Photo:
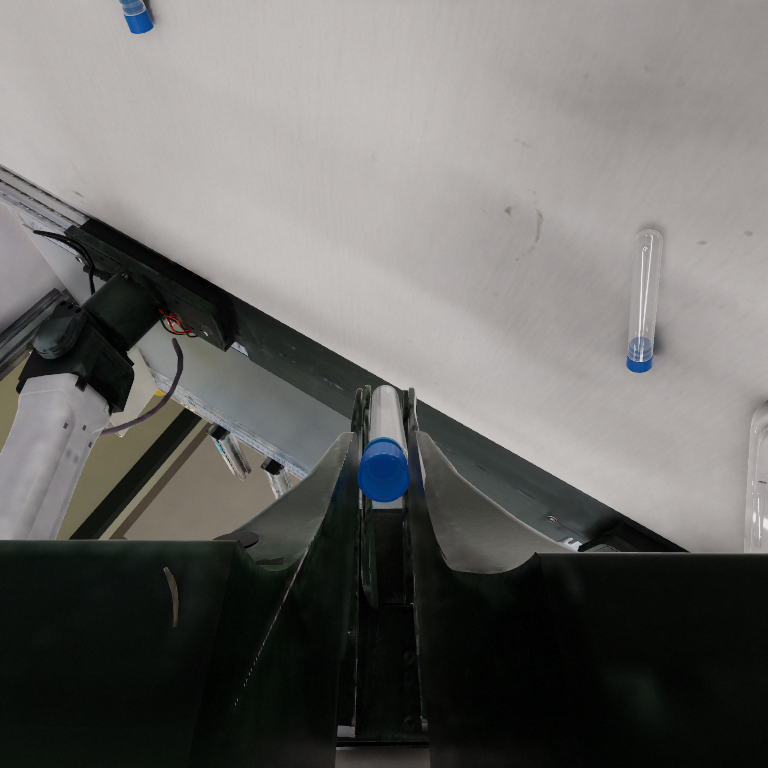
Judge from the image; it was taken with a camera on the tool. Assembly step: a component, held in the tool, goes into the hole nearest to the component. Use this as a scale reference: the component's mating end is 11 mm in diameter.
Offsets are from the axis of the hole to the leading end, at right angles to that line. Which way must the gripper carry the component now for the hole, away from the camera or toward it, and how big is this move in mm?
Away from the camera, 6.5 mm.

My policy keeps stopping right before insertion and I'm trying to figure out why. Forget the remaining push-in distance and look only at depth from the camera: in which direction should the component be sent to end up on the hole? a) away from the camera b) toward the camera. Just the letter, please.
a

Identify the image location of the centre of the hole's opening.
(389, 459)

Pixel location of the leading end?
(383, 453)

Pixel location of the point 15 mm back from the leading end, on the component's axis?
(383, 476)

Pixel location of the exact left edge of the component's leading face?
(363, 454)

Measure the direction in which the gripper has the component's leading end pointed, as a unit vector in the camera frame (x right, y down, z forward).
[-0.01, -0.24, 0.97]

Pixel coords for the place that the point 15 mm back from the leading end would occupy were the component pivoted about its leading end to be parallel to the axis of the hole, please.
(384, 475)

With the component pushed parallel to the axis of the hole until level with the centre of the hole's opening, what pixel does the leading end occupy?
(382, 439)

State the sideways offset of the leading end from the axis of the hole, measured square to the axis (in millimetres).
6.7 mm
